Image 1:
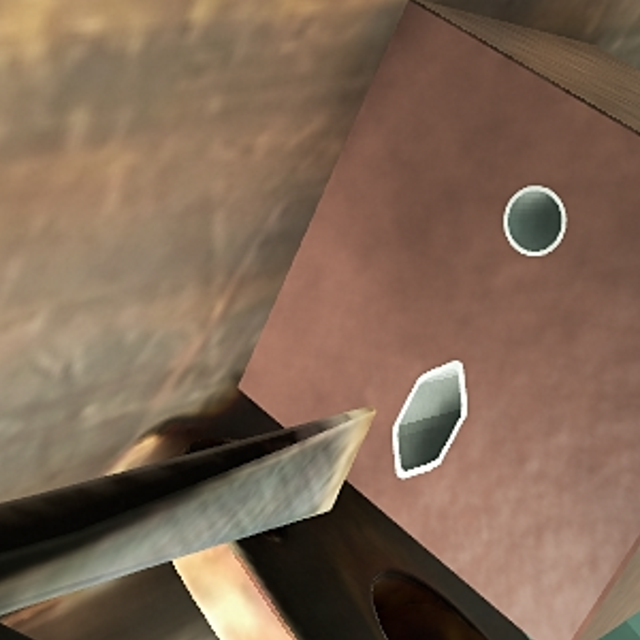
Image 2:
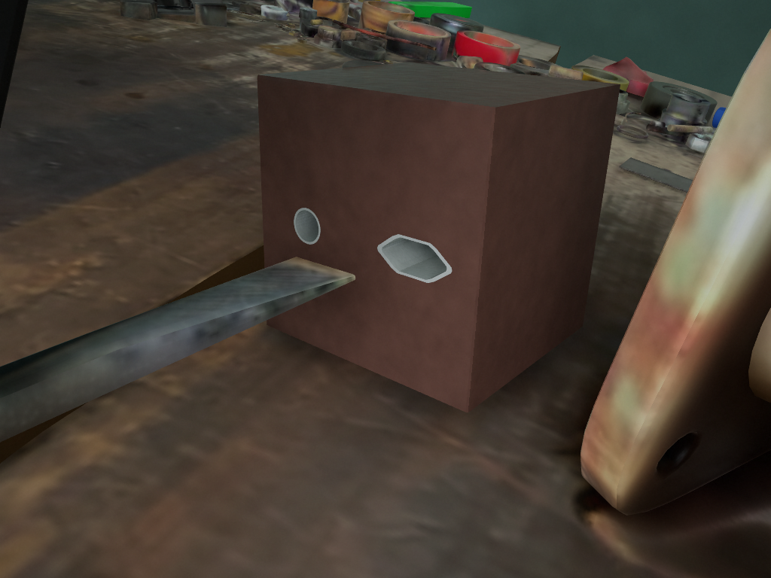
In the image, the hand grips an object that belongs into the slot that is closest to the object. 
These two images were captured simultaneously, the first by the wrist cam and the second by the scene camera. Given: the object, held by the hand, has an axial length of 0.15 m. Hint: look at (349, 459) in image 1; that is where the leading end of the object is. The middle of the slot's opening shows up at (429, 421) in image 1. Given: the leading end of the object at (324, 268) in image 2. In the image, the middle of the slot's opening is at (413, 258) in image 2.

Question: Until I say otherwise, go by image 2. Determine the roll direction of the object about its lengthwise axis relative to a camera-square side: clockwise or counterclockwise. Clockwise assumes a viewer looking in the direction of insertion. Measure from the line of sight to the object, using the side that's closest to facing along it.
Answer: Clockwise
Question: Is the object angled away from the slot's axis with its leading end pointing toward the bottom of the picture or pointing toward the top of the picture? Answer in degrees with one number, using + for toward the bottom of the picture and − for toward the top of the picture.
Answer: -1
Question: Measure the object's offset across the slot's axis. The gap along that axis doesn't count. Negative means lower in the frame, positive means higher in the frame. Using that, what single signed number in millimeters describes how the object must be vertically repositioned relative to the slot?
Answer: -5.1 mm
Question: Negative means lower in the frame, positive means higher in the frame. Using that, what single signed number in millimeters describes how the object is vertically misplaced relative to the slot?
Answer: +5.1 mm
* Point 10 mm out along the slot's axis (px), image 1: (391, 431)
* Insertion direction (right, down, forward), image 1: [0.58, -0.11, 0.81]
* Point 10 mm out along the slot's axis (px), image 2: (385, 270)
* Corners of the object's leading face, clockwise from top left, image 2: (294, 255), (355, 274), (355, 281), (295, 262)
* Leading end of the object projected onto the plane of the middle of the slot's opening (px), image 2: (406, 237)
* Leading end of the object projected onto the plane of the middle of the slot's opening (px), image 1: (458, 427)
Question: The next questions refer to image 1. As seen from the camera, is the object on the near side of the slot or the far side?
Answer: near
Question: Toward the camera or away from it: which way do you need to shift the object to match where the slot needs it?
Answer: Away
